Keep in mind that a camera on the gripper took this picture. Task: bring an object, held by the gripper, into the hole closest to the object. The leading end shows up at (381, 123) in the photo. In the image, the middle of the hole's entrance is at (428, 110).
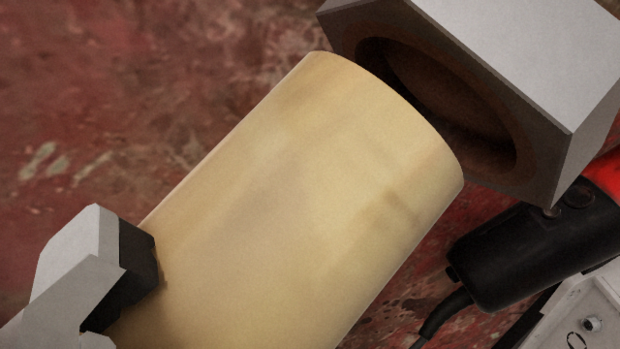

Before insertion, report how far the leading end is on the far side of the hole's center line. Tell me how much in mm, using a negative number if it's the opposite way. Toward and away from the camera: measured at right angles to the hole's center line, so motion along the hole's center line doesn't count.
-8.3
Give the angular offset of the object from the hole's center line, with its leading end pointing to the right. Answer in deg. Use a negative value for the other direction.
0.5
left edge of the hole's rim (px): (354, 49)
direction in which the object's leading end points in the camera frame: [0.67, -0.74, 0.06]
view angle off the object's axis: 74.8 degrees
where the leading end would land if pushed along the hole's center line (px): (414, 85)
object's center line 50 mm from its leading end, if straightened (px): (263, 257)
